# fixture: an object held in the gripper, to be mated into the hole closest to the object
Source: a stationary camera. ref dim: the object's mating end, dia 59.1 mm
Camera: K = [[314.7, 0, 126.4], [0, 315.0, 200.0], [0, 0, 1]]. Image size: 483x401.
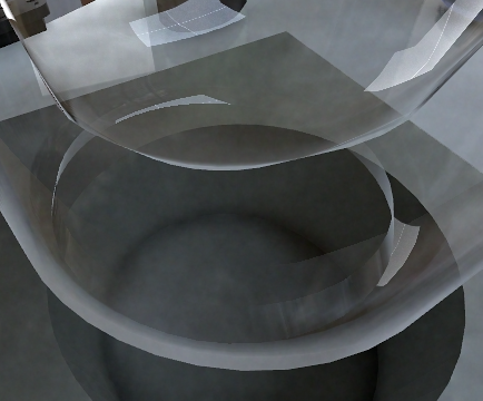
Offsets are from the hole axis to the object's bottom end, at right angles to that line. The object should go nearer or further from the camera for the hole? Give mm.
Nearer, 5.2 mm.

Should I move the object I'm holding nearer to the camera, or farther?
I should move it nearer.

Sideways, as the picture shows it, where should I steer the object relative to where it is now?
Further right

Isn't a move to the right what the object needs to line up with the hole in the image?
Yes

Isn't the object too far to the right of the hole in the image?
No

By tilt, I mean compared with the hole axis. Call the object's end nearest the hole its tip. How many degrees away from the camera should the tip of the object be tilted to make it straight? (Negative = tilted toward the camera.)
3°

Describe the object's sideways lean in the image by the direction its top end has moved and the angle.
Right, 8°

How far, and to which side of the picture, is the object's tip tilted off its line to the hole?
8° to the left
